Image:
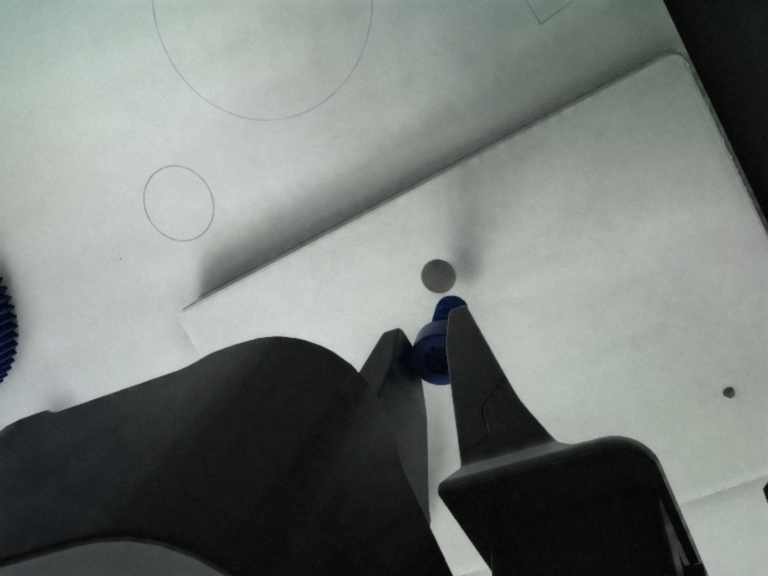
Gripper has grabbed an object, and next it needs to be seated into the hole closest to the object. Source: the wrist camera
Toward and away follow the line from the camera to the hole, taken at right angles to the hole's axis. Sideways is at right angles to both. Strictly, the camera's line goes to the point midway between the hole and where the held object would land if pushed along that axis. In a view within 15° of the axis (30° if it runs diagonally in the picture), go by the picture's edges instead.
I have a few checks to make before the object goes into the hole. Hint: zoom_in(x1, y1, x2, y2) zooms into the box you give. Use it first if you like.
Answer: zoom_in(380, 240, 510, 370)
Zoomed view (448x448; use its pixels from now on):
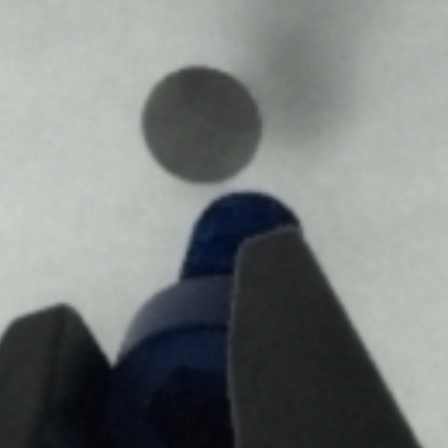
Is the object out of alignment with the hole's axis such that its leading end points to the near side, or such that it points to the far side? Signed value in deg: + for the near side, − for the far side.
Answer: 2
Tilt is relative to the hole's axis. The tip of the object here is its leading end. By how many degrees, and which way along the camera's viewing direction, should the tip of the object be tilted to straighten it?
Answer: 2° away from the camera
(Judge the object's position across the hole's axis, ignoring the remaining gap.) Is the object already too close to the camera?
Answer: No
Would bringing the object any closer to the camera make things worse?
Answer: No
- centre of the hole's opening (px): [201, 125]
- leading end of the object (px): [249, 240]
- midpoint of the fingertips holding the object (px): [174, 330]
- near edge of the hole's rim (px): [230, 75]
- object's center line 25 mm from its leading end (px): [206, 389]
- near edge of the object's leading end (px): [276, 195]
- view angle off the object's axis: 24 degrees
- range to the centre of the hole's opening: 22.0 cm
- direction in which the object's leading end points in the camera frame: [0.18, -0.36, 0.91]
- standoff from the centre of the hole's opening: 8.3 mm
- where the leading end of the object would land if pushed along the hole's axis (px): [267, 206]
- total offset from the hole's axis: 7.9 mm
